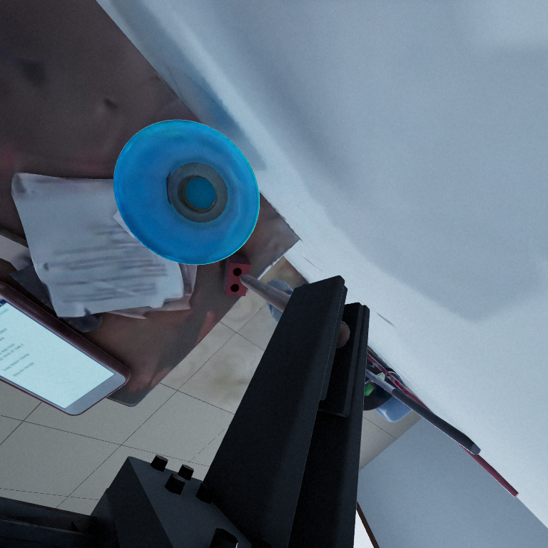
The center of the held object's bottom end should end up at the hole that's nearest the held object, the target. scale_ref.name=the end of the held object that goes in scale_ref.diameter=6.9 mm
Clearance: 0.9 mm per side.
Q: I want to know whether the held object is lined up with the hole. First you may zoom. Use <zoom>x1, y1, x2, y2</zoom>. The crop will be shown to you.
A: <zoom>190, 240, 290, 340</zoom>
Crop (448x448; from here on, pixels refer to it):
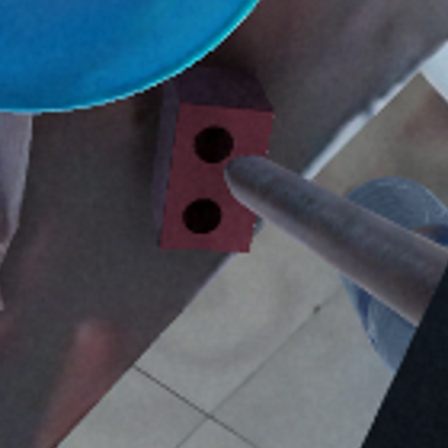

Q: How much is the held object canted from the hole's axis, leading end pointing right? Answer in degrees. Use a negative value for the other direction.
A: -10

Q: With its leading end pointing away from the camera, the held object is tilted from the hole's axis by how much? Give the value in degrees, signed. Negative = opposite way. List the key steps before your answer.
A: Leading end at (226, 164)
50 mm back along its center line: (302, 209)
If it were straight, that would be at (269, 281)
The difference has a component of 50.5 px toward the camera
At about 5.24 px/mm, that's 50.5 / 5.24 = 9.6 mm
Its back end leans asin(9.6 / 50) = 11° that way, so its leading end points away from the camera
So: +11

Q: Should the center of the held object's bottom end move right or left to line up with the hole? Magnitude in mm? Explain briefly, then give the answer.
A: Leading end at (226, 164), hole at (213, 144)
Gap along the axis ≈ 8.9 mm
Pushed straight in, it lands at (220, 148)
Its miss has a component of 5.4 px right
Scale that way ≈ 4.61 px/mm
Offset = 5.4 / 4.61 = 1.2 mm
So: left, 1.2 mm

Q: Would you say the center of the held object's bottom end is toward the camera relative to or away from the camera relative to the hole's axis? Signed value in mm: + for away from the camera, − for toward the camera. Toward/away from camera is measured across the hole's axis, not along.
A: +1.5

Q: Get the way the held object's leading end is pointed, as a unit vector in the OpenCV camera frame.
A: [-0.39, -0.14, 0.91]
